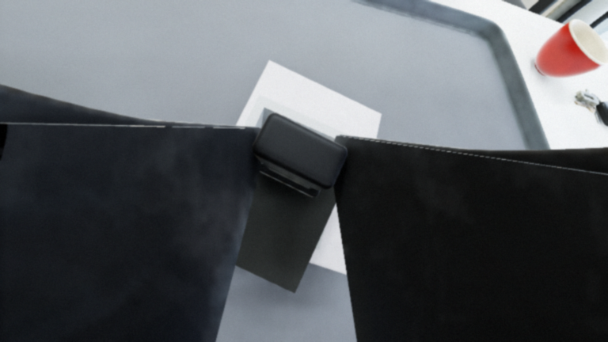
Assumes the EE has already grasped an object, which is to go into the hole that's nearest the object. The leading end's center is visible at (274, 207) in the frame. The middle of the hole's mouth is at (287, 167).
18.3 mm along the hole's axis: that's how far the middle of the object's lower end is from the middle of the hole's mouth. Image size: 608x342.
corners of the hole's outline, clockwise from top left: (264, 107), (339, 140), (312, 234), (219, 201)
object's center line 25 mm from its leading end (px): (271, 211)
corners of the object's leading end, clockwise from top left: (255, 128), (348, 174), (294, 292), (193, 243)
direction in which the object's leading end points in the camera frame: [-0.08, 0.11, 0.99]
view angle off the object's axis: 5°
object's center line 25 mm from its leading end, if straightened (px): (281, 201)
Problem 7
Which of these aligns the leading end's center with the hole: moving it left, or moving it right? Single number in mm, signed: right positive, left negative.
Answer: 10
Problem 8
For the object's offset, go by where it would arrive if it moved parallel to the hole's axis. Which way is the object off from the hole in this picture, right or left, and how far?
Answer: Left, 10 mm
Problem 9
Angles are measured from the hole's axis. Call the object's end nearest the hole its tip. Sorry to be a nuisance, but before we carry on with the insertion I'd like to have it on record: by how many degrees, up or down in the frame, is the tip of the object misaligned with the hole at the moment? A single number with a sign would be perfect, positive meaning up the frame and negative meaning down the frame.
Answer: +10°
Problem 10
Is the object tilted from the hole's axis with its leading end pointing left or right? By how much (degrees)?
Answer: 10° right
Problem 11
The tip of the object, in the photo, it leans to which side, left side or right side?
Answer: right
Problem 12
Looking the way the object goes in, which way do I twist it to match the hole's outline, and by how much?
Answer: Counterclockwise, 6°
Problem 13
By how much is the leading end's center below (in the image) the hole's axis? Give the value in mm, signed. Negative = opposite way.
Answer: 30
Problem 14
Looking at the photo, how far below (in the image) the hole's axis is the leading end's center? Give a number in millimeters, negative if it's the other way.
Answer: 30
